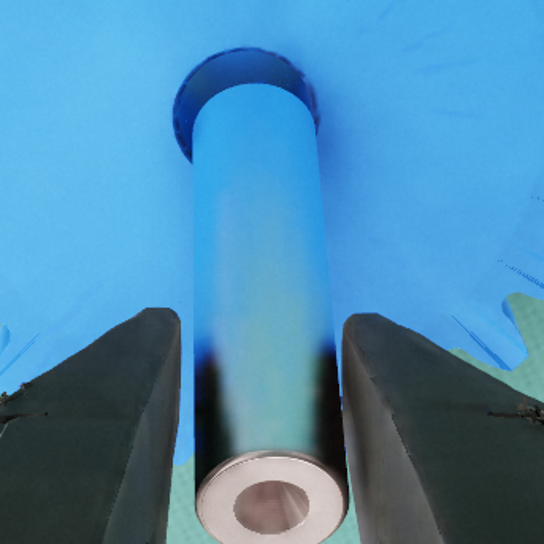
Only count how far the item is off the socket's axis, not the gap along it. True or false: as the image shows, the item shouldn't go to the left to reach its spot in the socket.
False

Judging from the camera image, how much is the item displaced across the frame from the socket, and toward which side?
0.6 mm toward the right

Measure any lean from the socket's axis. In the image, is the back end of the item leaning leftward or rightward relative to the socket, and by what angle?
Leftward, 2.0°

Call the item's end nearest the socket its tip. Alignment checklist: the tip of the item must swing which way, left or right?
left

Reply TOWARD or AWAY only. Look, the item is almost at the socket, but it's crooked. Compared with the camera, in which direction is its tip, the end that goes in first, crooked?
TOWARD
